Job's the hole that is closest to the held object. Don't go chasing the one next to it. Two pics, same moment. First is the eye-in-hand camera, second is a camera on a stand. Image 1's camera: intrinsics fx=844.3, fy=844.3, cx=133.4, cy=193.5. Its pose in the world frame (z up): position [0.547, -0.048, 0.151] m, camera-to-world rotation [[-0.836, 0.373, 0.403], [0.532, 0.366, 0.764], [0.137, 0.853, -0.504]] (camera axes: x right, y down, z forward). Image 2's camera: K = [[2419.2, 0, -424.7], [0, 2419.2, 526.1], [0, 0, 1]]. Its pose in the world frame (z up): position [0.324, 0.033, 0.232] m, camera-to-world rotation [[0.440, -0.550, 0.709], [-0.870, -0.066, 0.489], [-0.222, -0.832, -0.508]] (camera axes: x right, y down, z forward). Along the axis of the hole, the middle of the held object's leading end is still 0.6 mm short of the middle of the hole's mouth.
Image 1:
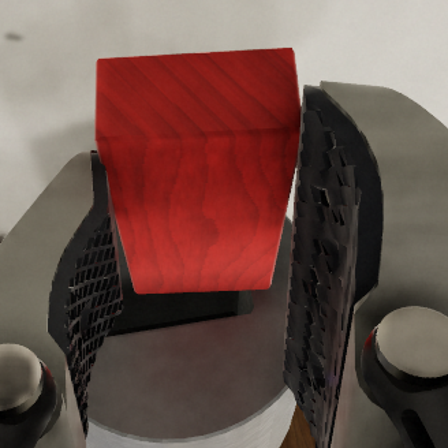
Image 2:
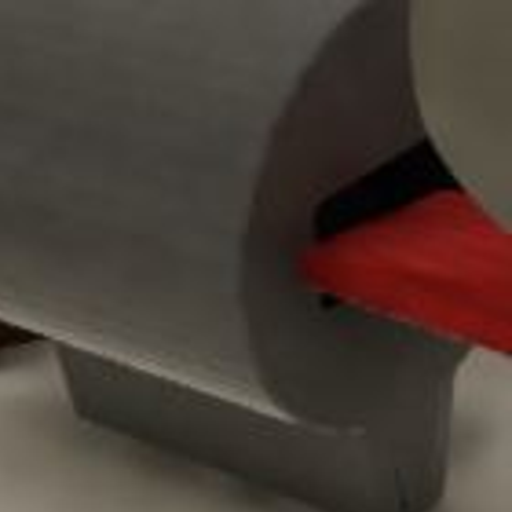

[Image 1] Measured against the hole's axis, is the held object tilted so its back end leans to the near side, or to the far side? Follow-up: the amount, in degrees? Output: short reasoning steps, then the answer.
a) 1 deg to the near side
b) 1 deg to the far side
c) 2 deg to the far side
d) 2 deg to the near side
Leading end at (201, 281)
50 mm back along its center line: (198, 158)
If it were straight, that would be at (196, 150)
The difference has a component of 7.8 px to the near side
At about 5.43 px/mm, that's 7.8 / 5.43 = 1.4 mm
Its back end leans asin(1.4 / 50) = 2° that way, so its leading end points to the far side
Answer: d
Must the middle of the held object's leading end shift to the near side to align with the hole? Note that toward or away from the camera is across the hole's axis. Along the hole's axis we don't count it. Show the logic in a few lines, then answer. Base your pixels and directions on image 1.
Image 1: leading end at (201, 281), hole at (168, 291)
Image 2: leading end at (370, 236), hole at (402, 208)
Let g be the gap along the axis, d the offset away from image 1's camera, and s the offset to the right in image 1
s ≈ 7.0 mm
In image 1 it looks 1.2 mm out along the axis: 0.4 g + 0.92 d - 0.05 s = 1.2
In image 2 it looks -2.7 mm out along the axis: 0.82 g + 0.26 d - 0.51 s = -2.7
Solving: g = 0.6 mm, d = 1.4 mm
Answer: yes
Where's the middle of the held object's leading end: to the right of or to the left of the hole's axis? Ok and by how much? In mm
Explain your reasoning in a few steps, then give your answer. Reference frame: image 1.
Leading end at (201, 281), hole at (168, 291)
Gap along the axis ≈ 0.6 mm
Pushed straight in, it lands at (201, 282)
Its miss has a component of 33.9 px right
Scale that way ≈ 4.82 px/mm
Offset = 33.9 / 4.82 = 7.0 mm
Answer: 7.0 mm right
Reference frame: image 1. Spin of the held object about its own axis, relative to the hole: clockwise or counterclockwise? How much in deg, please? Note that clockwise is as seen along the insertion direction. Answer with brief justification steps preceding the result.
Across its leading end, its midline runs from (134, 283) to (269, 278)
Matched to the hole, that would run from (135, 292) to (268, 270)
So it's rolled about 8° clockwise
Answer: 8 deg clockwise
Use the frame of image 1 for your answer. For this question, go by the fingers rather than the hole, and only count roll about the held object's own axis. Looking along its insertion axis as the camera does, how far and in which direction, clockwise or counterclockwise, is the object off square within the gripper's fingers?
It's 2° counterclockwise off square in the fingers.
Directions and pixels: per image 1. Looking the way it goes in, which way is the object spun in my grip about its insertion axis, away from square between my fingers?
Counterclockwise
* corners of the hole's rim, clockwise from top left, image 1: (85, 270), (240, 245), (255, 312), (93, 339)
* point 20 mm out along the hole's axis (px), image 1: (163, 248)
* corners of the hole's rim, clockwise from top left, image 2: (313, 206), (481, 104), (485, 210), (321, 313)
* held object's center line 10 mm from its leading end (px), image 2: (434, 251)
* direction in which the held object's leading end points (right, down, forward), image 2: [-0.56, -0.29, 0.78]
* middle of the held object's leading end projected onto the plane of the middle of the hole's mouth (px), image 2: (366, 235)
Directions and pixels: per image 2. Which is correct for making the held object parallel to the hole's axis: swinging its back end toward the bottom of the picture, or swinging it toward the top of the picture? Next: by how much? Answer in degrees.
1 deg down
